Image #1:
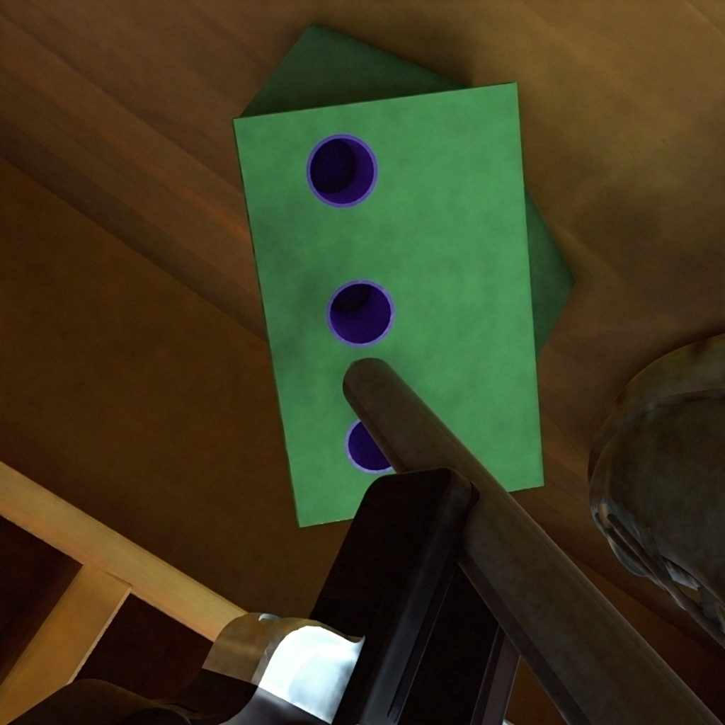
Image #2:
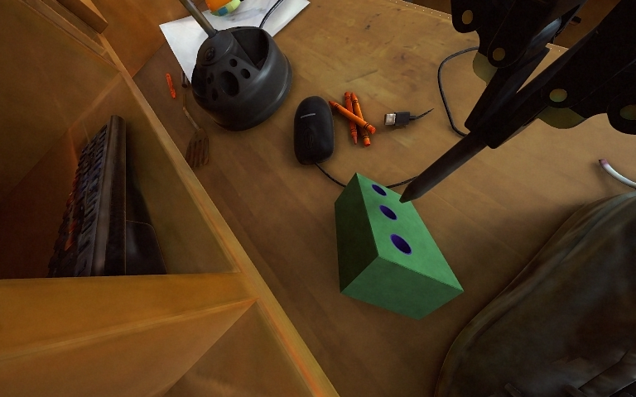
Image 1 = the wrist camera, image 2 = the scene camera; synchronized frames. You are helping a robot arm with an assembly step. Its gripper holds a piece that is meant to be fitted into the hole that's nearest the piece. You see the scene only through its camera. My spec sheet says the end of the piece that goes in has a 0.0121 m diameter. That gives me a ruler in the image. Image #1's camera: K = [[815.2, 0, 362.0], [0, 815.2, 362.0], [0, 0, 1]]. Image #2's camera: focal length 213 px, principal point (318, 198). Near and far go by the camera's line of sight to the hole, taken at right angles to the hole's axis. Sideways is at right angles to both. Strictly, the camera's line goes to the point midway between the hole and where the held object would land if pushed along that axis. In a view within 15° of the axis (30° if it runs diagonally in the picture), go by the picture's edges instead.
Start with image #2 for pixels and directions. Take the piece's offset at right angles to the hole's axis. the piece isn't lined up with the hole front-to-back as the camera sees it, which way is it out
forward, toward the camera
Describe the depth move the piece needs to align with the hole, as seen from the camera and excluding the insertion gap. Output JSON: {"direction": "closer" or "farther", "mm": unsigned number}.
{"direction": "farther", "mm": 9.3}
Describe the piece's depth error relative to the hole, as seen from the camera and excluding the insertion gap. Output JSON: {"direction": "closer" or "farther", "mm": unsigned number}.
{"direction": "closer", "mm": 9.3}
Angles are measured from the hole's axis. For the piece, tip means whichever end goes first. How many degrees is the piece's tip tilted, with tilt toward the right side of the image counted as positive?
-8°
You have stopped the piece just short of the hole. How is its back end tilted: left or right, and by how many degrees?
Right, 8°
